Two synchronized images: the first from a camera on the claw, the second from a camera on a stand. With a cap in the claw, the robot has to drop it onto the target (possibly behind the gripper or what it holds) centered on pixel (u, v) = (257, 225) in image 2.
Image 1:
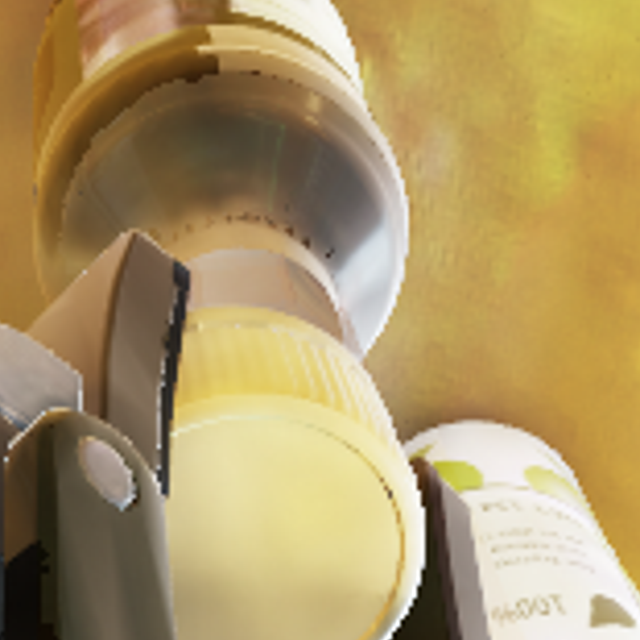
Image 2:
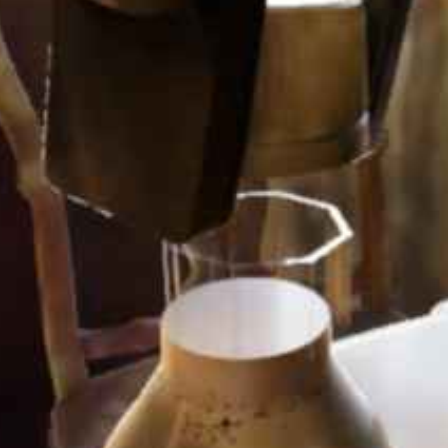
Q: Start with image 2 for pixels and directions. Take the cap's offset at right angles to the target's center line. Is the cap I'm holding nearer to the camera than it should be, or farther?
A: It's nearer than it should be.

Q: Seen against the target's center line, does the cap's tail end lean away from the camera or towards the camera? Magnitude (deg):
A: 1 degree away

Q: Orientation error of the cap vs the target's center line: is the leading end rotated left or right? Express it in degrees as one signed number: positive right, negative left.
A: +1

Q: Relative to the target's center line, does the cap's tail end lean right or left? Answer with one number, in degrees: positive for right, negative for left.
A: -1

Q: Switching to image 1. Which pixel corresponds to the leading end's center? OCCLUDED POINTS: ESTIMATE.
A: (221, 460)

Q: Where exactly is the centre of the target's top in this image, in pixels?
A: (247, 413)

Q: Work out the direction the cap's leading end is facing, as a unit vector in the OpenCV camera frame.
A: [0.03, -0.38, 0.93]

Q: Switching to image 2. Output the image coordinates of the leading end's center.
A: (244, 137)

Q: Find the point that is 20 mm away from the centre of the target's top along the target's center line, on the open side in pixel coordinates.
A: (255, 95)

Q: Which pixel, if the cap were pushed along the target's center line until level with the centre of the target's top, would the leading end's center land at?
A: (247, 237)

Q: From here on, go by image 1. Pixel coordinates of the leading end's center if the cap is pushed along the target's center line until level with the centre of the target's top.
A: (212, 398)
